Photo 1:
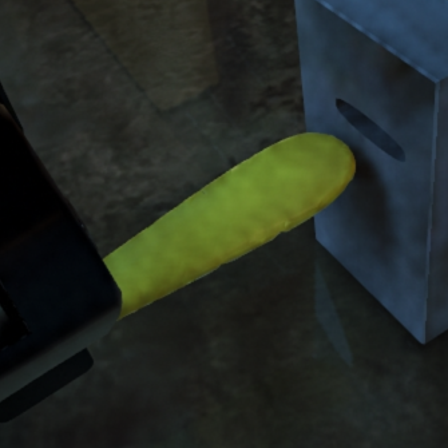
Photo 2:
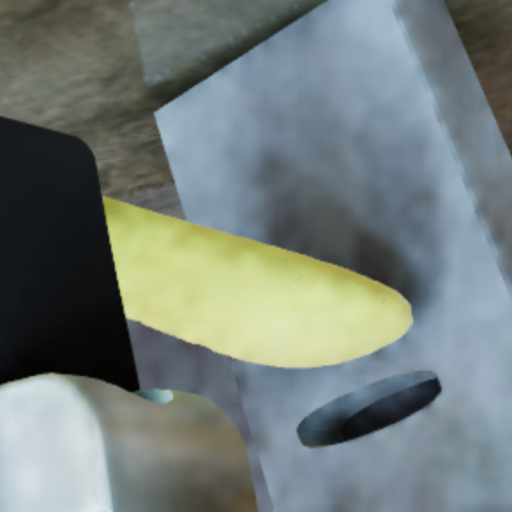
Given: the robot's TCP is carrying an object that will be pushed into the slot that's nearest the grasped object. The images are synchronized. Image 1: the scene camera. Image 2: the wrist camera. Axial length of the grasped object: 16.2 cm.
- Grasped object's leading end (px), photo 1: [345, 145]
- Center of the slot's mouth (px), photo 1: [369, 129]
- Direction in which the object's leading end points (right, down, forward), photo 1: [0.83, -0.53, 0.19]
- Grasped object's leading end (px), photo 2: [374, 344]
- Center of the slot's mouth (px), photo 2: [365, 410]
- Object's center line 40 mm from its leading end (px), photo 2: [184, 284]
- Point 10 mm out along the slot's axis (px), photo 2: [325, 409]
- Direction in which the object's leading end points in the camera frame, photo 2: [0.72, 0.26, 0.64]
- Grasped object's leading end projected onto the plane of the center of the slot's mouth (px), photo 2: [382, 344]
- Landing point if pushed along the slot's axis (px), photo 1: [353, 140]
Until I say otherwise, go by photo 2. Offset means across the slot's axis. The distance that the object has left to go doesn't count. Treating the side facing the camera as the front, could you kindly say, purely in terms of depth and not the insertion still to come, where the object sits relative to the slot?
In front of it
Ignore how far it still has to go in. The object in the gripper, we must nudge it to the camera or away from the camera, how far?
Away from the camera, 2.5 mm.
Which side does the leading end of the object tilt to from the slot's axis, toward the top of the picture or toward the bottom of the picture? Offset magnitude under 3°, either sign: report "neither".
Down
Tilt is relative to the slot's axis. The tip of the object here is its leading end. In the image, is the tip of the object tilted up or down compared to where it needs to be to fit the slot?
down
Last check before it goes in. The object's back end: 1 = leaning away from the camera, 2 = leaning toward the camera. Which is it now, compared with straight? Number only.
1
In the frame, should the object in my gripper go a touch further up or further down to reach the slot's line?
down
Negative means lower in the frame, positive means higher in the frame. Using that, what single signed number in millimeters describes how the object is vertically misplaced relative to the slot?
+8.9 mm
